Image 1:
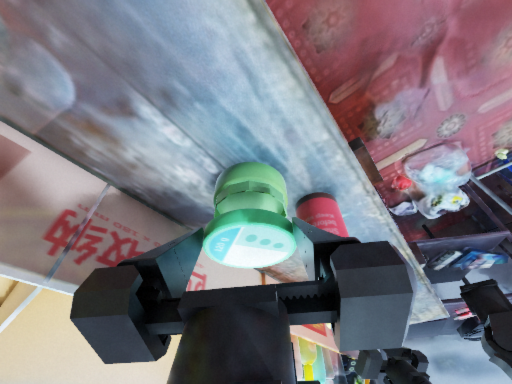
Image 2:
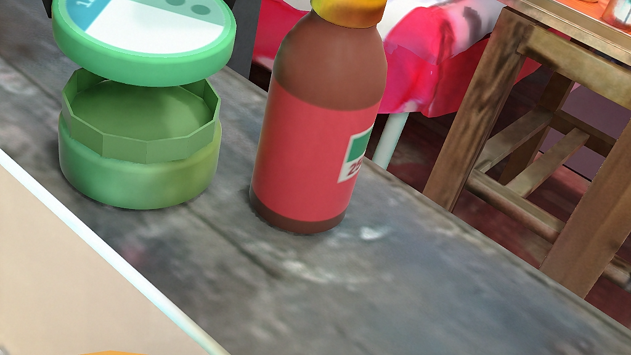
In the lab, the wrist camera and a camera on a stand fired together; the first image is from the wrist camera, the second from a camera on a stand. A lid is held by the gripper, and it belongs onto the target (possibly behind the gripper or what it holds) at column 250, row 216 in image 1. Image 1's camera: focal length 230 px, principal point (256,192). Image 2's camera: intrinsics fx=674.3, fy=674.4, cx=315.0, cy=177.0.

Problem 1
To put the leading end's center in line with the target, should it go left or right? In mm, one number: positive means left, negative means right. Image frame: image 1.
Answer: -0.6
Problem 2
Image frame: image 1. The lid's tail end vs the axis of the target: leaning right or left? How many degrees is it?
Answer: right, 1°
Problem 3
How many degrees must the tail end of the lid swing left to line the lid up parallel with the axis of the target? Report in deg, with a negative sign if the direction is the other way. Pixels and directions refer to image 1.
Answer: 1
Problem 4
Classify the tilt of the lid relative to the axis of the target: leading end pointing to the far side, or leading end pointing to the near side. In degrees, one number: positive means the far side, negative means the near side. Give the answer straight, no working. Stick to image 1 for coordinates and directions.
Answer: -3
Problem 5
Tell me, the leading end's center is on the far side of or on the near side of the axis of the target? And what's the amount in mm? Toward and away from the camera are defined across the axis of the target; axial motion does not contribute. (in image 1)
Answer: near side, 8.2 mm
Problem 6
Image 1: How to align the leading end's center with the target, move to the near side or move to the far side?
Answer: far side
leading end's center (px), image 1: (249,234)
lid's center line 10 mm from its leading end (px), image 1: (249,243)
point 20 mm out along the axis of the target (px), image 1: (250,231)
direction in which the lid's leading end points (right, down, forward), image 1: [-0.02, -0.74, 0.67]
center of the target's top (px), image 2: (144,95)
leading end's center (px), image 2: (145,37)
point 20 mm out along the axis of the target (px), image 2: (145,62)
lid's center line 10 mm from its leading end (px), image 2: (146,20)
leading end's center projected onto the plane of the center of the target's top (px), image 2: (142,86)
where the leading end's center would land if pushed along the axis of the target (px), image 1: (250,211)
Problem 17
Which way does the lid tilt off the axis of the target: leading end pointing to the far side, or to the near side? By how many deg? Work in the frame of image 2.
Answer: far side, 3°
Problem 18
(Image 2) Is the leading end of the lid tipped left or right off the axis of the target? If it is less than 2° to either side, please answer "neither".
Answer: neither
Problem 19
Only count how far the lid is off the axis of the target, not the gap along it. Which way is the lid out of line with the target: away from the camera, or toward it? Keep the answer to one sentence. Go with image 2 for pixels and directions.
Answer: It is out of line away from the camera.
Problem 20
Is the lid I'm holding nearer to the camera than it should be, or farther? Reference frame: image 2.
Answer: It's farther than it should be.
